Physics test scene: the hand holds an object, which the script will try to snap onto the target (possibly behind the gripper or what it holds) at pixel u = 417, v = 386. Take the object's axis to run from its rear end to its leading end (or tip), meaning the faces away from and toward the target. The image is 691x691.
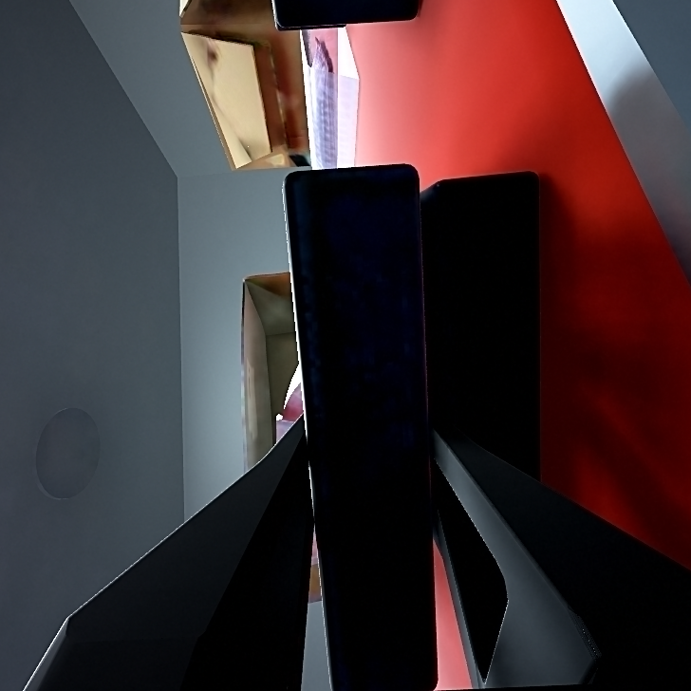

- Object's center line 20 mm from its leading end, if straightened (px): (355, 419)
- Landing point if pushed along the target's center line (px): (433, 406)
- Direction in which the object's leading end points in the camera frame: [1.00, -0.07, 0.01]
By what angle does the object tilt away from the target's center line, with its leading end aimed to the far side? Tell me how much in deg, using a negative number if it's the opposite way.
-4
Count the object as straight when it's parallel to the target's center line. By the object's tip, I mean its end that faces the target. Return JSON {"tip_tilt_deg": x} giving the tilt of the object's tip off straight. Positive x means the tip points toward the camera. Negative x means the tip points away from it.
{"tip_tilt_deg": 4}
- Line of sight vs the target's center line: 75 degrees
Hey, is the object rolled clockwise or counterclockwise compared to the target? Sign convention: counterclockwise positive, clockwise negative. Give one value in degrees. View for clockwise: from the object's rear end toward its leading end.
+3
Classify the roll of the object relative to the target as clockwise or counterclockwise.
Counterclockwise
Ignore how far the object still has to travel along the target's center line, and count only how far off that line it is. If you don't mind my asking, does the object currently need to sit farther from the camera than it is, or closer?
farther
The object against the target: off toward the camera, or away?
toward the camera
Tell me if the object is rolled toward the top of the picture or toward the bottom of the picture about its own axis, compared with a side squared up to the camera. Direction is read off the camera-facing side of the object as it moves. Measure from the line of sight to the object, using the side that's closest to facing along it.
Down
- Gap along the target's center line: 9.9 mm
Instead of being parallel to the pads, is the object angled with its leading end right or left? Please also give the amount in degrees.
89 degrees right
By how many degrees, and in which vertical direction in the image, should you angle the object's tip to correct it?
5° up
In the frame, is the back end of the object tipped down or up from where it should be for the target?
up
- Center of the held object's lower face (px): (408, 410)
